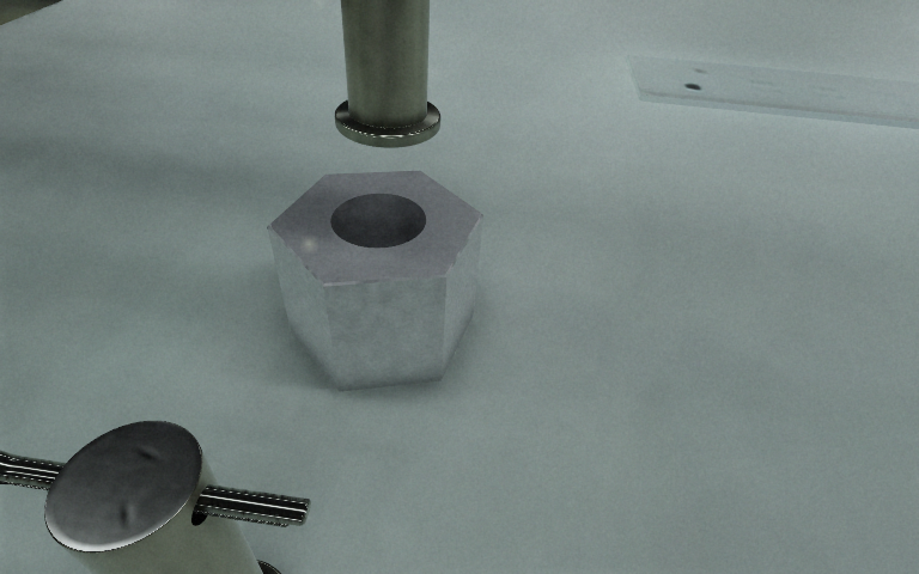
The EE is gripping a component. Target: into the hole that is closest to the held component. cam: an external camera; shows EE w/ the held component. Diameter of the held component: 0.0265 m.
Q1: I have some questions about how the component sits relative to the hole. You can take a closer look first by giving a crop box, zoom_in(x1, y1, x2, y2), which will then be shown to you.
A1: zoom_in(210, 20, 560, 370)
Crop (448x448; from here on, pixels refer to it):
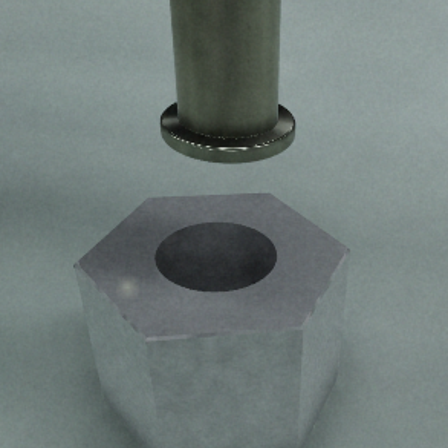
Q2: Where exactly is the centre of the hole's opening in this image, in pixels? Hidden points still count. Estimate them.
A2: (216, 254)
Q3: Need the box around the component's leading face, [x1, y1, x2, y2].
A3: [161, 106, 295, 165]
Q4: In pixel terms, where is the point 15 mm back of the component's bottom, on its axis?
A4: (227, 56)
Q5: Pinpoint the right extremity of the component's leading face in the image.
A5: (294, 134)
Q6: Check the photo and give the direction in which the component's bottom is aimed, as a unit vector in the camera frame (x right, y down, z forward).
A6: [-0.07, 0.75, 0.66]
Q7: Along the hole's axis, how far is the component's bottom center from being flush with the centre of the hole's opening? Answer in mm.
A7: 30.6 mm
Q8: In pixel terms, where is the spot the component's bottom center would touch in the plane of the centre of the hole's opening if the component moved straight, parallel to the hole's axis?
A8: (233, 259)
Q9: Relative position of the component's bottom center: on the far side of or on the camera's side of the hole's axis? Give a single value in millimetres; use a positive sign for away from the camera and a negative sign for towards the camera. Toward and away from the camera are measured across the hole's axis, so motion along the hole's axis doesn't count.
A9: -2.2
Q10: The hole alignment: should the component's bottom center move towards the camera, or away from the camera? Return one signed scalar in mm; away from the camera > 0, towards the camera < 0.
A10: 2.2
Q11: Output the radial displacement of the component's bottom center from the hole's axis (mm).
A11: 4.3
